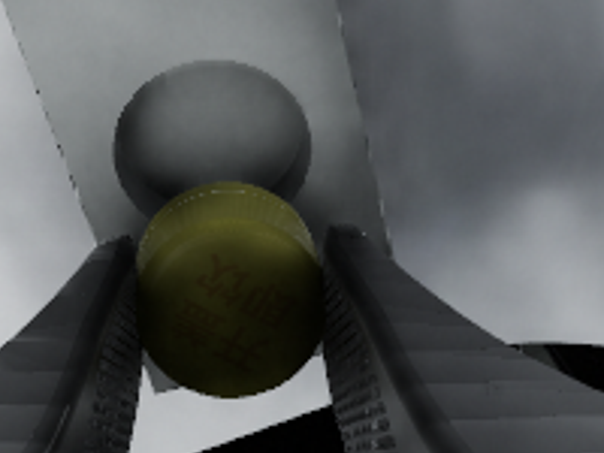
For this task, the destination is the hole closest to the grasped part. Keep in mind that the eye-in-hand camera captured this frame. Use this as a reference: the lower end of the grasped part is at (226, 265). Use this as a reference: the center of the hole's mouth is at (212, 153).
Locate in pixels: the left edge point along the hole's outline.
(113, 161)
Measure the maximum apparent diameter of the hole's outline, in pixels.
199
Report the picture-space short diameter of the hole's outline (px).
177
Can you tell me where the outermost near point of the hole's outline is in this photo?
(204, 60)
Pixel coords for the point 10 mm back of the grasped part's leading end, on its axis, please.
(229, 293)
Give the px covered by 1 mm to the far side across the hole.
5.2
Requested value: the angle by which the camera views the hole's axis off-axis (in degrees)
27
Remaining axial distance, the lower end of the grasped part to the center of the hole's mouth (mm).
5 mm
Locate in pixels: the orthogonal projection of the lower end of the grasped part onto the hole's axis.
(213, 167)
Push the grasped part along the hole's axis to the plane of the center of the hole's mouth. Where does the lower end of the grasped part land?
(224, 248)
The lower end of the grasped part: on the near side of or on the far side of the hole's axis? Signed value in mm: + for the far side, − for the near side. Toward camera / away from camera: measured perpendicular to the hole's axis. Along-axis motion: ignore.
+19
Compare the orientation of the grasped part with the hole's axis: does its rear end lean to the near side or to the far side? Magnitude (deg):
10° to the near side
